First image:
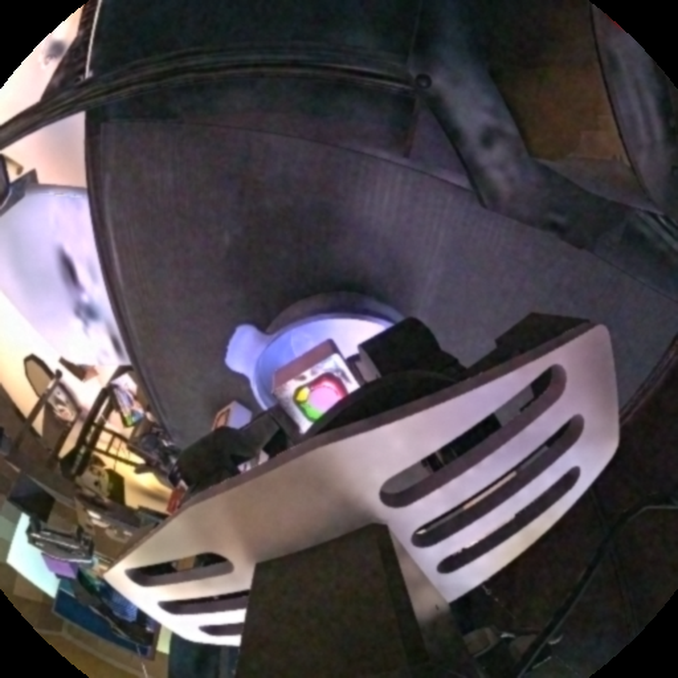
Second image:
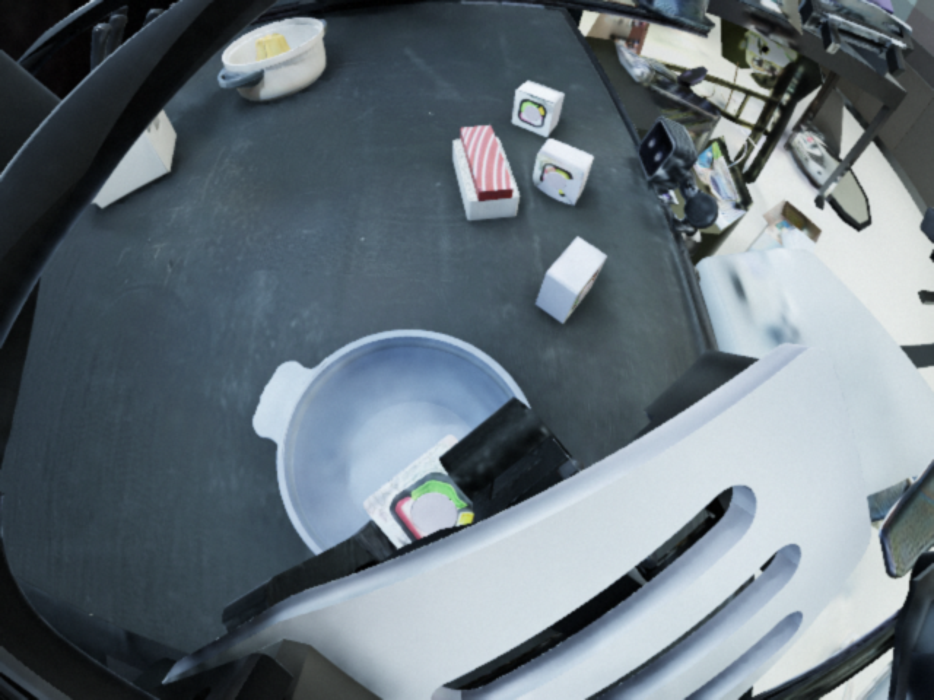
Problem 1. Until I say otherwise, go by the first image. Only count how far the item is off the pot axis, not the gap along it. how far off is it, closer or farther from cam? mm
closer, 21.6 mm
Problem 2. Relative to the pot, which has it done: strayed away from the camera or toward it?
toward
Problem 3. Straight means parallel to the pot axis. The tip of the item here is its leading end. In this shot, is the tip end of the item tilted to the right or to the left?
It's tilted to the left.
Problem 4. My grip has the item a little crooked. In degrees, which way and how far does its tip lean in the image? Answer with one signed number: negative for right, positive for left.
8°
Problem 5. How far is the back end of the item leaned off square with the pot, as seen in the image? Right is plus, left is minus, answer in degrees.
8°
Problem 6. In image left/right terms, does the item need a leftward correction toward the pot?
No
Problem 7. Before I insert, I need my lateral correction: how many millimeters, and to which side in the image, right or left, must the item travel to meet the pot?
13.9 mm, right
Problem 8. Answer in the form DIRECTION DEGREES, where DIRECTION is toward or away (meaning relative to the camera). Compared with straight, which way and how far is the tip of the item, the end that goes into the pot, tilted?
away 18
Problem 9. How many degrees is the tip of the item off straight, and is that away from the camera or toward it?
18°, away from the camera
